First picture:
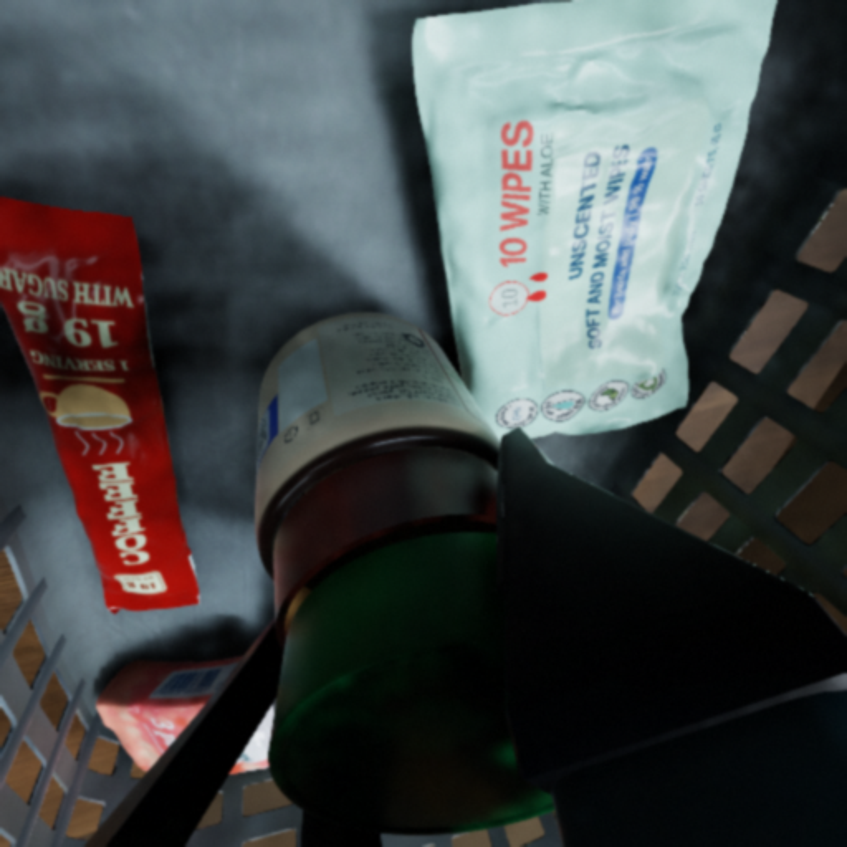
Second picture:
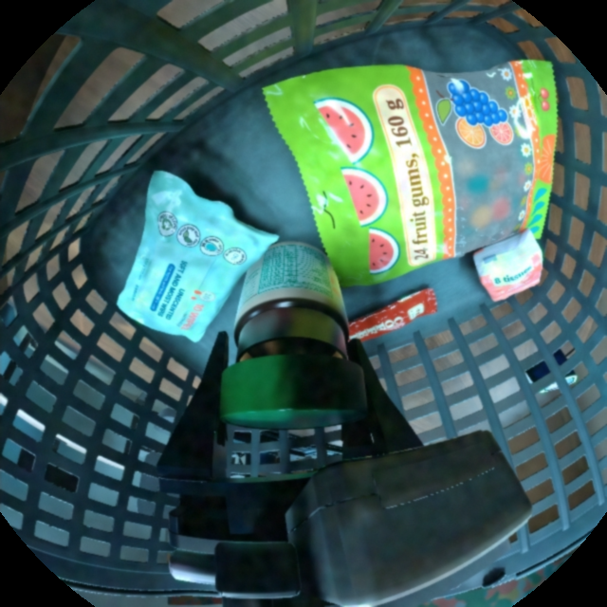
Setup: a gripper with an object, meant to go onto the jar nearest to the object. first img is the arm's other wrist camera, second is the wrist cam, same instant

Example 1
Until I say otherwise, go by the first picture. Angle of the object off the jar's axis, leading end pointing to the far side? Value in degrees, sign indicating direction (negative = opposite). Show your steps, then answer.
If it were straight, the object would be seen about 67° from end-on
It's seen about 58° from end-on
Its tail end leans 67 - 58 = 9° to the near side, so its leading end points to the far side
Answer: +9
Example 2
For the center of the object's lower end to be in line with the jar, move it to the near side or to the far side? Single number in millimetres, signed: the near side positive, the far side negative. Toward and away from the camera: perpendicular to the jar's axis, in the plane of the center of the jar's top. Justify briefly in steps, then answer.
The first picture: leading end at [449, 648], jar at [418, 606]
The second picture: leading end at [292, 380], jar at [292, 372]
Let g be the gap along the axis, d the offset away from the first picture's camera, and s the offset to the right in the first picture
s ≈ 3.8 mm
In the first picture it looks 9.8 mm out along the axis: 0.88 g + 0.47 d - 0.01 s = 9.8
In the second picture it looks 3.8 mm out along the axis: 0.85 g - 0.41 d - 0.33 s = 3.8
Solving: g = 8.4 mm, d = 5.1 mm
Answer: +5.1
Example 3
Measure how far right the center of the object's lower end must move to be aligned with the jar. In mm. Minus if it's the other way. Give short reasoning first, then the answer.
Leading end at [449, 648], jar at [418, 606]
Gap along the axis ≈ 8.5 mm
Pushed straight on, it lands at [438, 611]
Its miss has a component of 17.5 px right
Scale that way ≈ 4.55 px/mm
Offset = 17.5 / 4.55 = 3.8 mm
Answer: -3.8
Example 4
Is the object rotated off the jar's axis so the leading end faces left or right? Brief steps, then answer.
Leading end at [449, 648]
20 mm back along its center line: [464, 755]
If it were straight, that would be at [483, 758]
The difference has a component of 18.0 px left
At about 5.72 px/mm, that's 18.0 / 5.72 = 3.1 mm
Its tail end leans asin(3.1 / 20) = 9° that way, so its leading end points right
Answer: Right
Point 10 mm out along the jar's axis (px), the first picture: [431, 652]
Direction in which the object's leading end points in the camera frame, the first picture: [-0.08, -0.51, 0.85]
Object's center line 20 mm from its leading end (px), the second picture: [294, 421]
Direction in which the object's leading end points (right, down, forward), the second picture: [-0.05, -0.83, 0.56]
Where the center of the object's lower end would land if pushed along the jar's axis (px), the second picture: [292, 366]
